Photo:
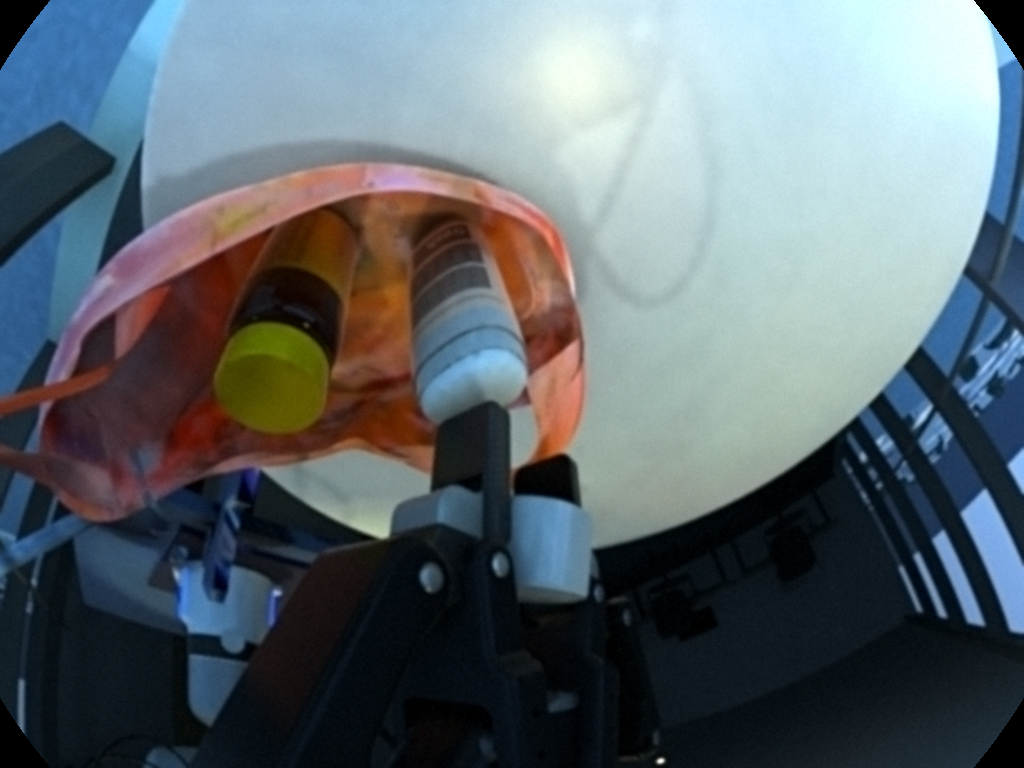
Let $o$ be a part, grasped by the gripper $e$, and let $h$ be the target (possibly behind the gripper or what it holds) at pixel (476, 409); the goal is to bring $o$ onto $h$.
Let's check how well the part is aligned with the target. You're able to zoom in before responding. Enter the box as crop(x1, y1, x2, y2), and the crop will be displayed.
crop(410, 320, 700, 610)
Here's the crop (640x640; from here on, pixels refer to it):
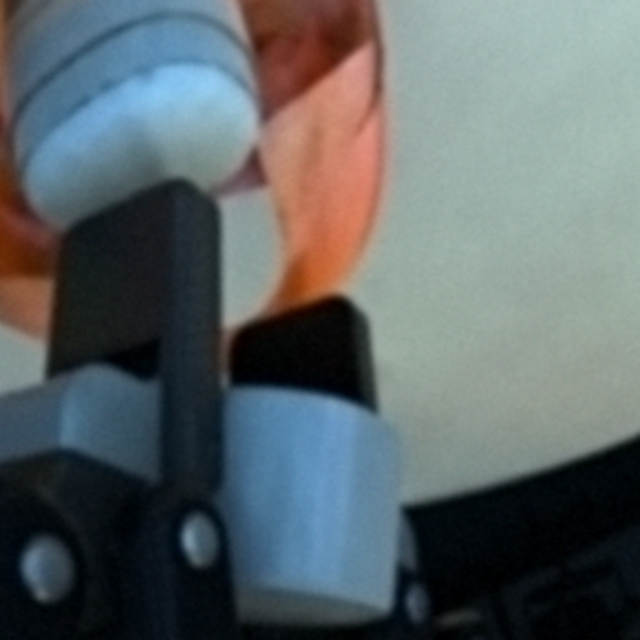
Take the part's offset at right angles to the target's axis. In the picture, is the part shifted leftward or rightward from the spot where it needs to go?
It's shifted rightward.
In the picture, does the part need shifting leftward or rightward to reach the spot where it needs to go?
It needs shifting leftward.
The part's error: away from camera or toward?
Toward the camera.
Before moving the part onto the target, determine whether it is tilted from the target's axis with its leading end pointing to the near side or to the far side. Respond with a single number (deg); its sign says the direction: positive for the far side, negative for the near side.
-6
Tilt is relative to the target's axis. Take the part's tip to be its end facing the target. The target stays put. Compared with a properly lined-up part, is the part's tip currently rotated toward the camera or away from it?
The tip is rotated 6° toward the camera.
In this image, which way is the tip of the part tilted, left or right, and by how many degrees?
Right, 19 degrees
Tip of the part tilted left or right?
Right
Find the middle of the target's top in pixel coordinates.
(147, 198)
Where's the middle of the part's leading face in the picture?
(225, 438)
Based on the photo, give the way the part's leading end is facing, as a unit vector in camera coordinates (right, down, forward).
[0.13, -0.80, 0.58]
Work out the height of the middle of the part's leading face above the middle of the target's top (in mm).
40.7 mm
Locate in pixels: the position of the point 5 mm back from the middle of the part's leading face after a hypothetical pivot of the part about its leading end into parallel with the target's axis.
(234, 474)
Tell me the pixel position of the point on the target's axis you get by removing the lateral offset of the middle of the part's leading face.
(198, 448)
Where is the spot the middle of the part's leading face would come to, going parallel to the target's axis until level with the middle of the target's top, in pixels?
(170, 188)
